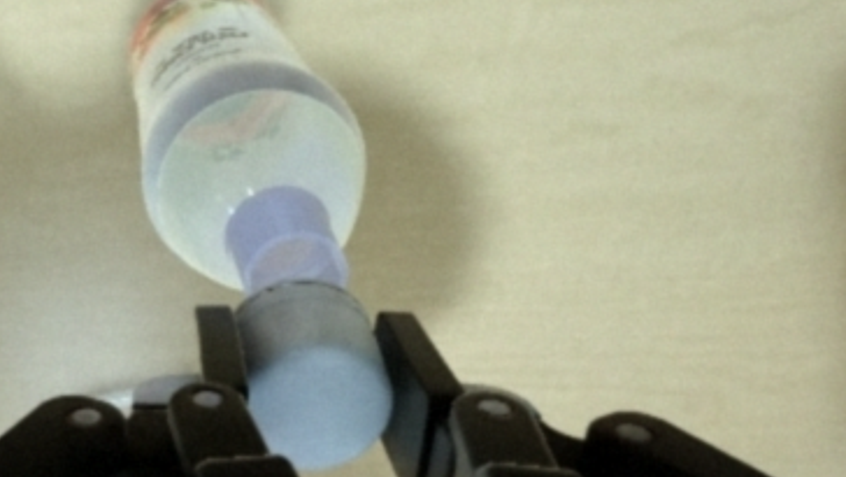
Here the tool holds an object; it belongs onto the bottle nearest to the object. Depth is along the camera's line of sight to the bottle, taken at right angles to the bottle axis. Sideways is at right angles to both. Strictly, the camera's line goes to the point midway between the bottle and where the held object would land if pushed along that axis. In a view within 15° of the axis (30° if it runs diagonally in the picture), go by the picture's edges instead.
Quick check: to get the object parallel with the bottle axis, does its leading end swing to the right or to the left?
left
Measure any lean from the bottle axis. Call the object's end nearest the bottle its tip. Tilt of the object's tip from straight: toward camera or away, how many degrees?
Away, 4°
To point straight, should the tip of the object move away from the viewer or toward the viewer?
toward
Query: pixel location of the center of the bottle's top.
(296, 279)
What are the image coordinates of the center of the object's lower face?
(295, 343)
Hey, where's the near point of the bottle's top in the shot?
(279, 235)
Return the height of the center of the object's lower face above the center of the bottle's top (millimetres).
25 mm
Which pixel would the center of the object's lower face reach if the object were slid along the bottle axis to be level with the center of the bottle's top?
(274, 284)
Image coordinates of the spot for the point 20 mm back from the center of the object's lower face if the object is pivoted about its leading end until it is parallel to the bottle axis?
(316, 401)
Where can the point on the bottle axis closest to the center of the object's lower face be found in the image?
(320, 338)
